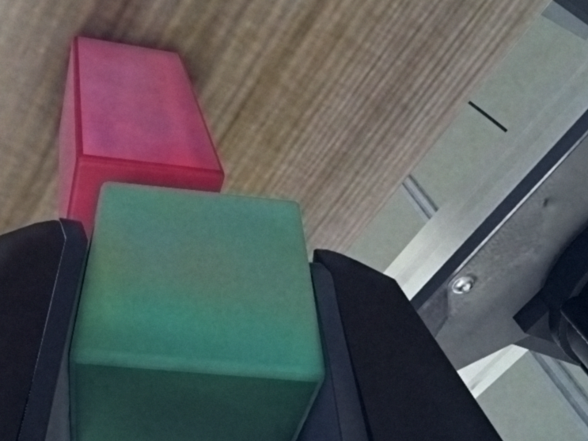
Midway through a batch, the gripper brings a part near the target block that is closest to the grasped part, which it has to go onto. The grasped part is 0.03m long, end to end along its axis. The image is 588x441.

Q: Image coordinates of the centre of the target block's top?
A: (140, 227)
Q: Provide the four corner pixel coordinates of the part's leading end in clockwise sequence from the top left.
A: (101, 177), (301, 197), (263, 318), (98, 304)
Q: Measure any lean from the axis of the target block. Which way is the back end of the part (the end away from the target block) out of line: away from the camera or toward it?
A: Away from the camera
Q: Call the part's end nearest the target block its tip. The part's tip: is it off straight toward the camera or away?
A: Toward, by 5°.
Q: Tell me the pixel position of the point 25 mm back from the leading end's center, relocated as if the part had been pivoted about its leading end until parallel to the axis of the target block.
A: (222, 382)
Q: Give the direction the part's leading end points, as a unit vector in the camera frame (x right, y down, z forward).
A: [0.00, -0.66, 0.75]
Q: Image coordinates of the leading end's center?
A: (191, 255)
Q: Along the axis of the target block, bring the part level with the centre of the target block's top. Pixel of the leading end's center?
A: (171, 175)
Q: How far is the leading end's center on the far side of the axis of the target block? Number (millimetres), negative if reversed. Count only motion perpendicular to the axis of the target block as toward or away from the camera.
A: -11.0
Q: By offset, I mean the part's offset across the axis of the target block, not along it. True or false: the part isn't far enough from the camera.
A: True
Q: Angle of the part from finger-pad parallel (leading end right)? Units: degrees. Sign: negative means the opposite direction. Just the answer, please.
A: 0
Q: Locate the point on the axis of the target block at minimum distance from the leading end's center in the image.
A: (153, 312)
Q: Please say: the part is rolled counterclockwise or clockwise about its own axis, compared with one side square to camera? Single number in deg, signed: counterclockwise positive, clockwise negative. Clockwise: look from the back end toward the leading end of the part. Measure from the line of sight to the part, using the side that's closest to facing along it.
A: -5
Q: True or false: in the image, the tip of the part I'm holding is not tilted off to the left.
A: True
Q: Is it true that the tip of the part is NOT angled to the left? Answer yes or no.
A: yes
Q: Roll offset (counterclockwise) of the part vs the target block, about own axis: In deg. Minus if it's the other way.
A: 7
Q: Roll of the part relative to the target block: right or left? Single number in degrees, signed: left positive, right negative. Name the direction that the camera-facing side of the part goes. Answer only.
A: 7
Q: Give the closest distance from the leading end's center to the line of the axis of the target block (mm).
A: 13.6 mm
